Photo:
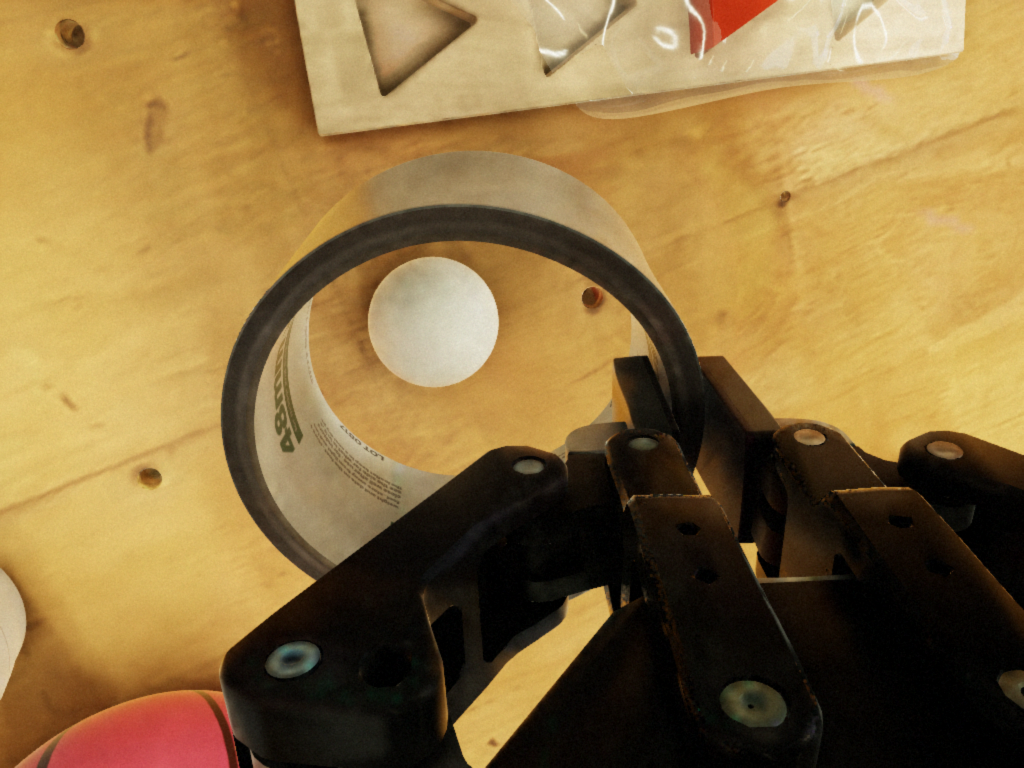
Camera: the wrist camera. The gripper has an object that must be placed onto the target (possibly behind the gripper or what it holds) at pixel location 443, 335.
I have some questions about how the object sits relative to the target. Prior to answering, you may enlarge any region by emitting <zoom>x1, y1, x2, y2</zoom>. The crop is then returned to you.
<zoom>60, 100, 680, 720</zoom>
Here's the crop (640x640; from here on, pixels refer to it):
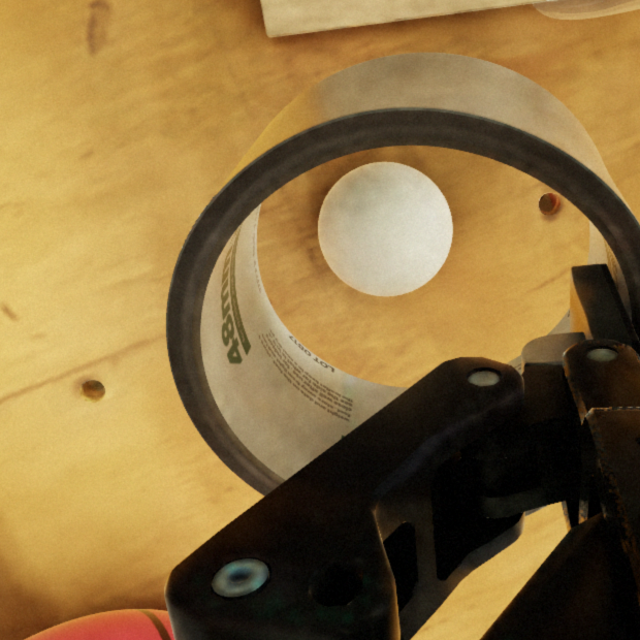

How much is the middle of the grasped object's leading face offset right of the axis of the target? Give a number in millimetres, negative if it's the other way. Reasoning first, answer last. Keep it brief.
Leading end at [420, 245], target at [395, 243]
Gap along the axis ≈ 35.3 mm
Pushed straight on, it lands at [398, 218]
Its miss has a component of 3.5 px right
Scale that way ≈ 3.61 px/mm
Offset = 3.5 / 3.61 = 1.0 mm
So: +1.0

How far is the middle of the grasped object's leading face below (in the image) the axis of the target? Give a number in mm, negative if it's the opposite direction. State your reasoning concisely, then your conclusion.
Leading end at [420, 245], target at [395, 243]
Gap along the axis ≈ 35.3 mm
Pushed straight on, it lands at [398, 218]
Its miss has a component of 24.0 px up in the image
Scale that way ≈ 3.58 px/mm
Offset = 24.0 / 3.58 = 6.7 mm
So: -6.7

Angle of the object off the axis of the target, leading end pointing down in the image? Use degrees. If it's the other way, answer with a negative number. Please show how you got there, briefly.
Leading end at [420, 245]
30 mm back along its center line: [414, 303]
If it were straight, that would be at [446, 276]
The difference has a component of 26.1 px down in the image
At about 4.78 px/mm, that's 26.1 / 4.78 = 5.5 mm
Its back end leans asin(5.5 / 30) = 11° that way, so its leading end points up in the image
So: -11

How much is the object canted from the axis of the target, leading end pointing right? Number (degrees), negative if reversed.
+12

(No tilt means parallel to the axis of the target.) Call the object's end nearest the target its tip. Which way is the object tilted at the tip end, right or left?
Right
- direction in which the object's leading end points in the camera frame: [-0.01, -0.44, 0.90]
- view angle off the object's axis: 23°
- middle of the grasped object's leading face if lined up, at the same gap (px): [417, 273]
